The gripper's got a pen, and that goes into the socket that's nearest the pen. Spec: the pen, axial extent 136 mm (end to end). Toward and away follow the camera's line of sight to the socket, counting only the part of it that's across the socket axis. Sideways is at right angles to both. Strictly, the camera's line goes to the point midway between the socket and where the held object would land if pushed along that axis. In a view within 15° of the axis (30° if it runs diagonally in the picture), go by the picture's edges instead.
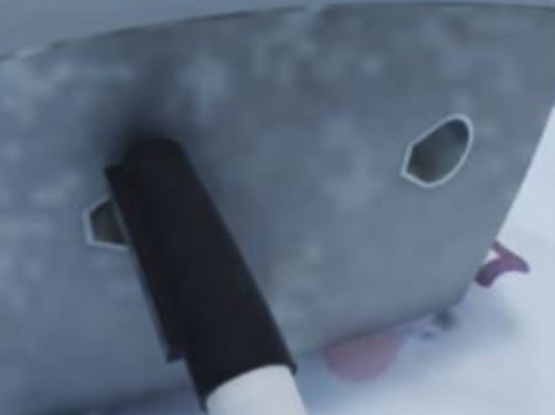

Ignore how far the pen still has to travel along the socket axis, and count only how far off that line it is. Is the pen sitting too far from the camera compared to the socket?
No

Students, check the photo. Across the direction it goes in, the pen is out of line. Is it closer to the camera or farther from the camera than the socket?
Closer

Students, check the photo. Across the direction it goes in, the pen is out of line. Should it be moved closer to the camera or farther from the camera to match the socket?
Farther

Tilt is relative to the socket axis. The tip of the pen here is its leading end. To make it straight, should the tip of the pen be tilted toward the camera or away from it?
The tip should be tilted 6° away from the camera.
